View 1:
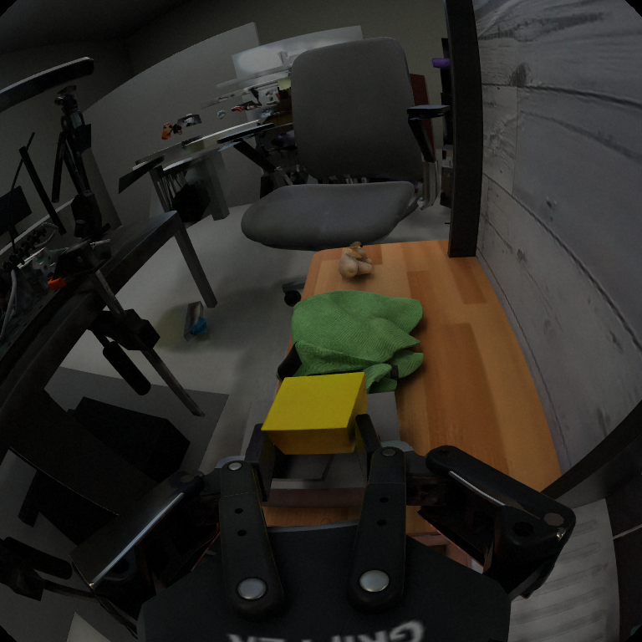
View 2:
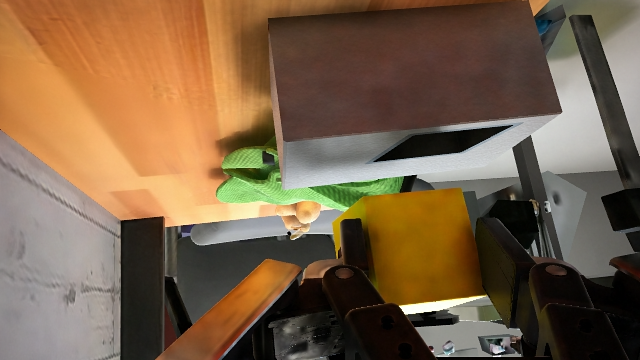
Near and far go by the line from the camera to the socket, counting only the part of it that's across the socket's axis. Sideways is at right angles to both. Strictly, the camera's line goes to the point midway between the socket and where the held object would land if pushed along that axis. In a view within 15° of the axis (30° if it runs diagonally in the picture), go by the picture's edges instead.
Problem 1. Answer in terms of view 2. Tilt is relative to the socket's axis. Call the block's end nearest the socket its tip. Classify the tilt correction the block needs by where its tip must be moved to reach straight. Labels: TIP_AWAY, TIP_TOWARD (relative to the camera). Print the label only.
TIP_TOWARD
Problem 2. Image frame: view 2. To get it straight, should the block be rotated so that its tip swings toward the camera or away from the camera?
Toward the camera
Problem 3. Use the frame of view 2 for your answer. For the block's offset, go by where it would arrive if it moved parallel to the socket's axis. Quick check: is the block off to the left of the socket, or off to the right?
It's off to the left.
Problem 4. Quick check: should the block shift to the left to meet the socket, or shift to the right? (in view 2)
It should shift to the right.
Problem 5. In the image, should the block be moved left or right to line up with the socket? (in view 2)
Right
